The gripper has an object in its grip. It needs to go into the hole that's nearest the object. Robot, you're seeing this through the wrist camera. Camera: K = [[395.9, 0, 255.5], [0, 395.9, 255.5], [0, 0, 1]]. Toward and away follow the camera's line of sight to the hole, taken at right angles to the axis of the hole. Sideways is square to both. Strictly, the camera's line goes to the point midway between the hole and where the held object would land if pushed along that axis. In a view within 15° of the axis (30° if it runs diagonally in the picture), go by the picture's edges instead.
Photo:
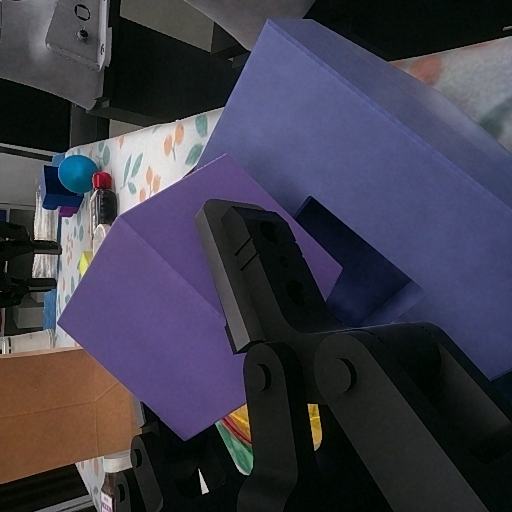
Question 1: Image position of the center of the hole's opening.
(324, 288)
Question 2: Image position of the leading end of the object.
(242, 256)
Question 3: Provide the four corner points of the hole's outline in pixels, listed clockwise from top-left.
(309, 194), (431, 293), (336, 365), (240, 284)
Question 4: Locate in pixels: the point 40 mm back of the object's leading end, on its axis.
(176, 325)
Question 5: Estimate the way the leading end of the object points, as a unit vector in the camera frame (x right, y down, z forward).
[0.43, -0.47, 0.78]
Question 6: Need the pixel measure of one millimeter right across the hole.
2.7
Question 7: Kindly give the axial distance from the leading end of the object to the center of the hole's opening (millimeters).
17.3 mm
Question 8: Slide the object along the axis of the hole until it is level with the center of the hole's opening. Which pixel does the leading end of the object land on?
(263, 236)
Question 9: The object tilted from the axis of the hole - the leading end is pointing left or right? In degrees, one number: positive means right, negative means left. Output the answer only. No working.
-1
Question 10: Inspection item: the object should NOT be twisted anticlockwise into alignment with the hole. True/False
False
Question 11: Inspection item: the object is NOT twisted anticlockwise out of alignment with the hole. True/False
True
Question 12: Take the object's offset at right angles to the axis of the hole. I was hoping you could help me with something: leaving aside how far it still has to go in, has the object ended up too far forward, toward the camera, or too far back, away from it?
forward
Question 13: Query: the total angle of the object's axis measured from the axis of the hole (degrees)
1°
